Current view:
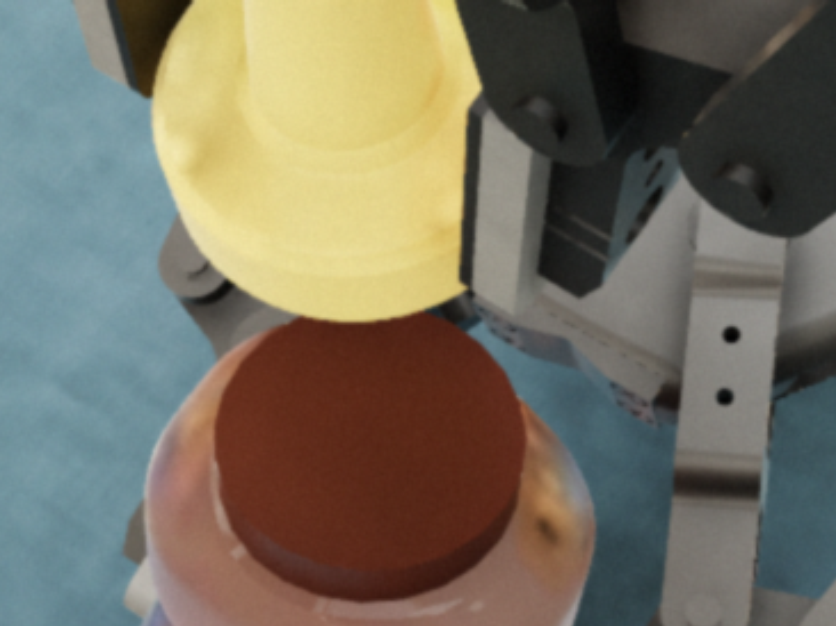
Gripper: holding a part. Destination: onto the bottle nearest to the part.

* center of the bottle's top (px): (369, 431)
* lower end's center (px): (360, 148)
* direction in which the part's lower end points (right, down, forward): [0.13, 0.31, 0.94]
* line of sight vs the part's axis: 29°
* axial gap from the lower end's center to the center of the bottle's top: 28.6 mm
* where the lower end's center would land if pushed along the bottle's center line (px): (354, 296)
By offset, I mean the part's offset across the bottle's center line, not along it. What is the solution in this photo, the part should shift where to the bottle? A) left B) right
B
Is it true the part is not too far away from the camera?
No
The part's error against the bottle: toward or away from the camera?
Away
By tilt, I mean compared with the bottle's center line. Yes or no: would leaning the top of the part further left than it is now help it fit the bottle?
no
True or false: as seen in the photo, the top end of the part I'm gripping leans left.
True
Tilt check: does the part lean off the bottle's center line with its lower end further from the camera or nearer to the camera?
further
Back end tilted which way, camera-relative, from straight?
Toward the camera.
